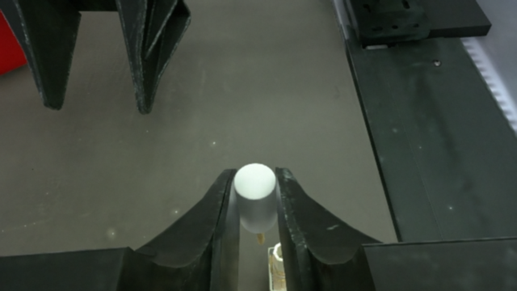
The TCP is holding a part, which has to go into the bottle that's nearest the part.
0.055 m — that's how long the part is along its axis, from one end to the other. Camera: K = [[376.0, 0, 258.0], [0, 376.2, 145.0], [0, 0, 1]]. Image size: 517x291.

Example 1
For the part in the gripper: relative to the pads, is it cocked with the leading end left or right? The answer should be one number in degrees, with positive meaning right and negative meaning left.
0
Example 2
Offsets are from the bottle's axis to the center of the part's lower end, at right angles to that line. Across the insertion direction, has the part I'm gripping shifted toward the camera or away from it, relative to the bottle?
It has shifted toward the camera.
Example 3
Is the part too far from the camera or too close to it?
Too close to the camera, by 5.2 mm.
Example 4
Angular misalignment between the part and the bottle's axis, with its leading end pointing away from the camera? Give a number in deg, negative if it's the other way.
-1
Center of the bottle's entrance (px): [283, 251]
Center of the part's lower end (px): [261, 242]
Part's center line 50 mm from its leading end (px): [255, 187]
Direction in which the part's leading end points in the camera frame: [0.05, 0.60, 0.80]
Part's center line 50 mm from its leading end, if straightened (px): [253, 189]
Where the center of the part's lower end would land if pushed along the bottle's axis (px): [264, 262]
